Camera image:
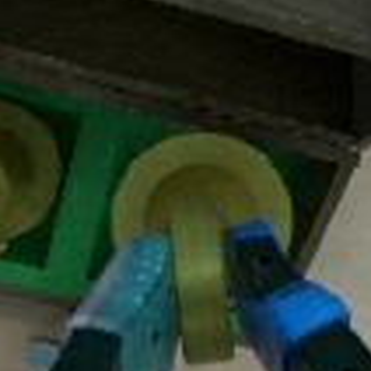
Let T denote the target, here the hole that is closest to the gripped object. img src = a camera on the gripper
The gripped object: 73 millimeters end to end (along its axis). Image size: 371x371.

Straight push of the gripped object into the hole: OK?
No. Swing the gripped object's tail end 7° to the right, pivoting on its leading end. Move the gripped object 8.2 mm toward the bottom of the picture. Then slide it straight in.

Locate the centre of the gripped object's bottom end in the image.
(201, 216)

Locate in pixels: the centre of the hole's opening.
(180, 220)

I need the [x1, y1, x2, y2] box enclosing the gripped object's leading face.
[113, 128, 289, 303]

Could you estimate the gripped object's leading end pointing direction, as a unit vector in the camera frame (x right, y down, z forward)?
[-0.02, -0.12, 0.99]

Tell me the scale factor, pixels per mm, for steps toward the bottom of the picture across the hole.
3.6

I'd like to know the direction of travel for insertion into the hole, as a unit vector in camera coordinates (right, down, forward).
[-0.14, -0.11, 0.98]

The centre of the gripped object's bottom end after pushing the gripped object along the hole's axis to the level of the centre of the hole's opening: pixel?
(181, 190)
